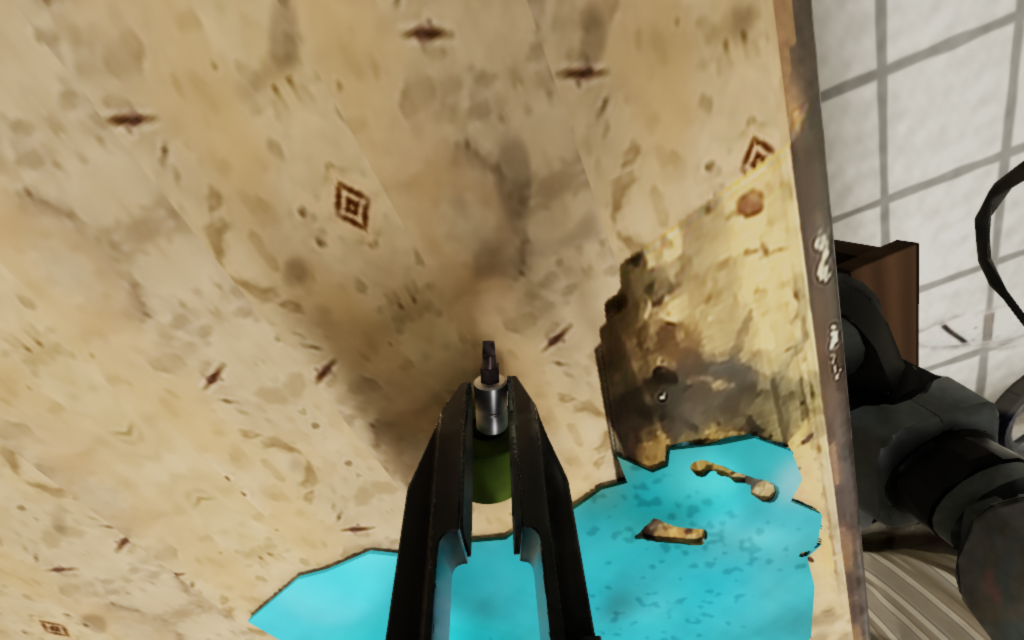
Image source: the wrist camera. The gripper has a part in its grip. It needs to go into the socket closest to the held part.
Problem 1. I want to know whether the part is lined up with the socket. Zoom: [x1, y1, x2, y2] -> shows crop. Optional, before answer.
[430, 320, 610, 500]
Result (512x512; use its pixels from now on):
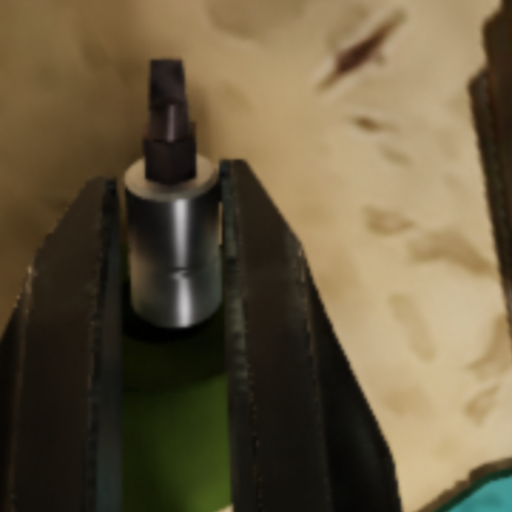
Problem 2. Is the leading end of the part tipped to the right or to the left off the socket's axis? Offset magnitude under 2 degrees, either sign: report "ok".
ok
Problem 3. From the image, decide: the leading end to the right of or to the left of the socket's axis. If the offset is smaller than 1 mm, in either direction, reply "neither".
right
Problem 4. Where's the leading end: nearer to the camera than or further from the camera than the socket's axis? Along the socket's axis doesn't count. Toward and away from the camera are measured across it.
nearer
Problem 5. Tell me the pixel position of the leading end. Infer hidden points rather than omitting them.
x=176, y=301
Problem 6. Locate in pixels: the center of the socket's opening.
x=164, y=304
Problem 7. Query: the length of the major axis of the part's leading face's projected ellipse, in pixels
89 px
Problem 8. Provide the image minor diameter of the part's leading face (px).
56 px
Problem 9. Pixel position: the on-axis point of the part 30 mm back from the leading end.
x=167, y=97
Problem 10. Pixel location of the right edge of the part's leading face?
x=221, y=297
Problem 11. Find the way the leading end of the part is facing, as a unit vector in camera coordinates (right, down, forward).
[0.02, 0.93, 0.35]
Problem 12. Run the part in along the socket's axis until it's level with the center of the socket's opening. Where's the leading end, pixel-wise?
x=177, y=318
